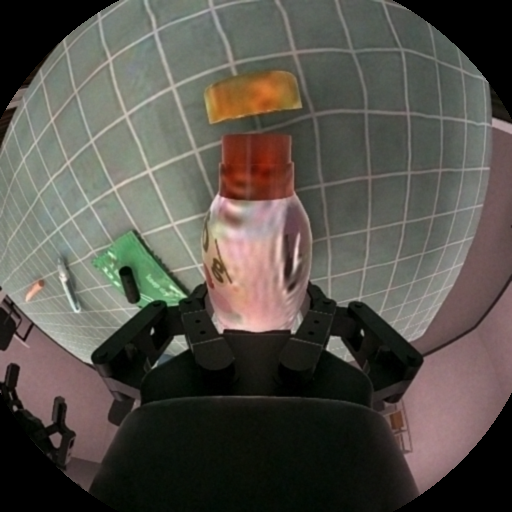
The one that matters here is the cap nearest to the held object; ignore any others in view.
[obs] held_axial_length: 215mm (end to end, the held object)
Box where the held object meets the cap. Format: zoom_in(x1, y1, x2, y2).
zoom_in(90, 60, 340, 310)
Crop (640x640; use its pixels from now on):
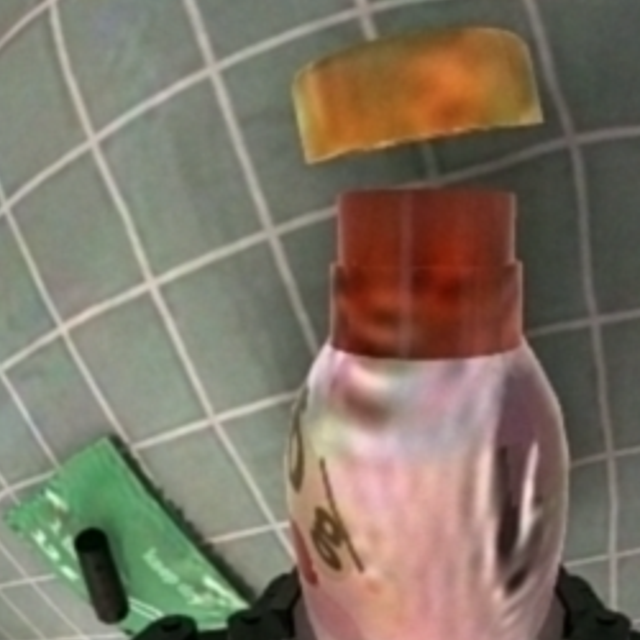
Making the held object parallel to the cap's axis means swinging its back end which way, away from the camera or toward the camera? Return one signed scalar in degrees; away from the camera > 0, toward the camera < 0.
7.8
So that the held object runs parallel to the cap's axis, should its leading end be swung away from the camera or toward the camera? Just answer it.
toward
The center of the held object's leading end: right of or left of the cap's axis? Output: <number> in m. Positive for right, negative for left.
-0.0016
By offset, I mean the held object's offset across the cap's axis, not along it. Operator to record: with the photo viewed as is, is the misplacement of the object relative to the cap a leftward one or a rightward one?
Leftward
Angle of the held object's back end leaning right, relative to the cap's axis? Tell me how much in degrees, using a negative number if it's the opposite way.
-10.2
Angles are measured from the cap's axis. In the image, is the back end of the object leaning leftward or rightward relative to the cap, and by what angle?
Leftward, 10.2°
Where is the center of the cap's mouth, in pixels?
(423, 136)
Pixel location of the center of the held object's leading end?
(426, 190)
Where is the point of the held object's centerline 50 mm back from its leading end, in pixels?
(428, 422)
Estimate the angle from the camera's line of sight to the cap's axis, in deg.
88.1°
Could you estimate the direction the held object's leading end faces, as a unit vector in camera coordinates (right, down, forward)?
[-0.01, -0.86, -0.52]
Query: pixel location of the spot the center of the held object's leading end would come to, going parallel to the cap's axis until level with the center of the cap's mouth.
(415, 139)
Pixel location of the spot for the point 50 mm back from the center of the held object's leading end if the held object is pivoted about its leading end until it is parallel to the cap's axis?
(466, 406)
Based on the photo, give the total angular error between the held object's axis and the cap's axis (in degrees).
12.9°
